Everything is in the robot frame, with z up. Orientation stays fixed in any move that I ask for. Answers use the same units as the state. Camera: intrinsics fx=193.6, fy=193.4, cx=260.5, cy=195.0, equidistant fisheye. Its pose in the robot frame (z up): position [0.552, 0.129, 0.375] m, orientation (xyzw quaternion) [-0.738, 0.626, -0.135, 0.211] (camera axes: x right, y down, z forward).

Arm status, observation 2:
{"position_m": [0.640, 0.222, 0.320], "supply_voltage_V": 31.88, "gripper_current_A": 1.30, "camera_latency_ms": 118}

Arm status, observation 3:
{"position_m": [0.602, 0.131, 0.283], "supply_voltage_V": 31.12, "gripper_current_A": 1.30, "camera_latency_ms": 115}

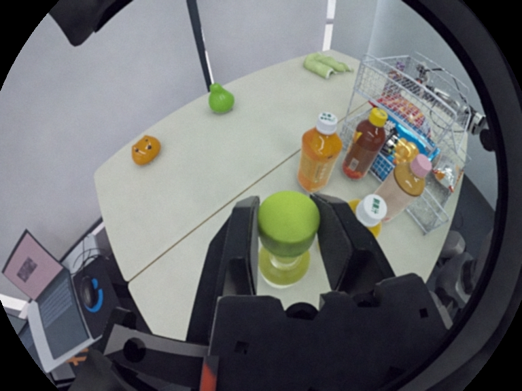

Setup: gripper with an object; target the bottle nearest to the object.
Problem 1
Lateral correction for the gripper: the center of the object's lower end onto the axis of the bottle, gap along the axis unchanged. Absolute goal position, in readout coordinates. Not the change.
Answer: [0.608, 0.128, 0.283]
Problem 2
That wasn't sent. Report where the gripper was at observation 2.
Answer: [0.640, 0.222, 0.320]
